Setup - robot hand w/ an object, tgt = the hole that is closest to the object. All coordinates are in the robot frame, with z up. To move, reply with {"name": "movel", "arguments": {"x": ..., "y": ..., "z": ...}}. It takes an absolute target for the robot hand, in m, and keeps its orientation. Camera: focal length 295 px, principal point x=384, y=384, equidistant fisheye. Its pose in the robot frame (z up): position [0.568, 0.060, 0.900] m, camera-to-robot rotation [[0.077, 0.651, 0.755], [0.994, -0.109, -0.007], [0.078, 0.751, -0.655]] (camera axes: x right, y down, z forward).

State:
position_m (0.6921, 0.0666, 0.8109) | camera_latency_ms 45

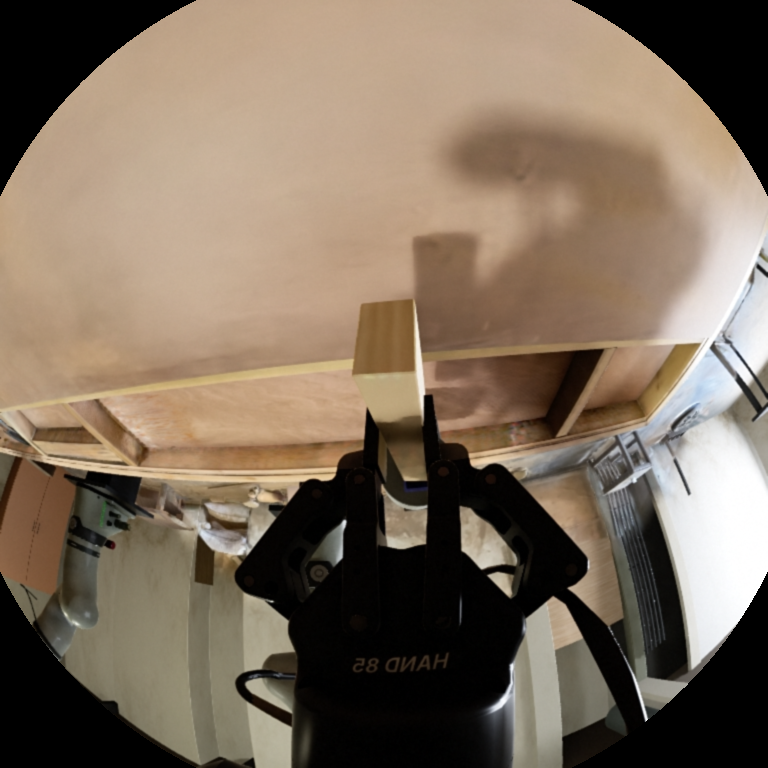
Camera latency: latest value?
45 ms

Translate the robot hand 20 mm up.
{"name": "movel", "arguments": {"x": 0.6921, "y": 0.0666, "z": 0.8309}}
